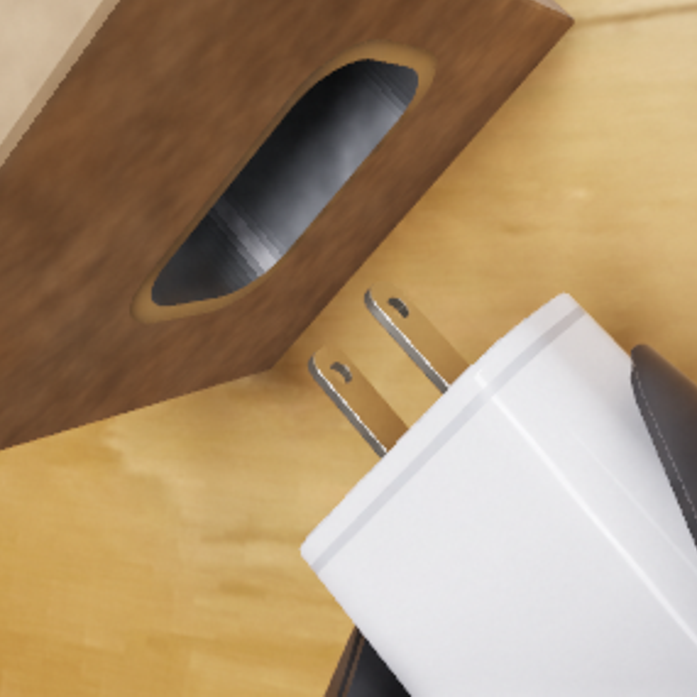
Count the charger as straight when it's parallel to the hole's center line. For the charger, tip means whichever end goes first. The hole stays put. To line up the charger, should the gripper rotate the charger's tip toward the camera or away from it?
Rotate the tip 4° away from the camera.
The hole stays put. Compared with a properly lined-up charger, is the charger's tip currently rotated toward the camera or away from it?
The tip is rotated 4° toward the camera.
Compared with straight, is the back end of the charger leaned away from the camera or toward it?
Away from the camera
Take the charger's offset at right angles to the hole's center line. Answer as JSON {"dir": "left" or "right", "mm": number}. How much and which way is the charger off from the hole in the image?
{"dir": "left", "mm": 5}
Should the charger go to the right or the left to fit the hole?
It should go to the right.
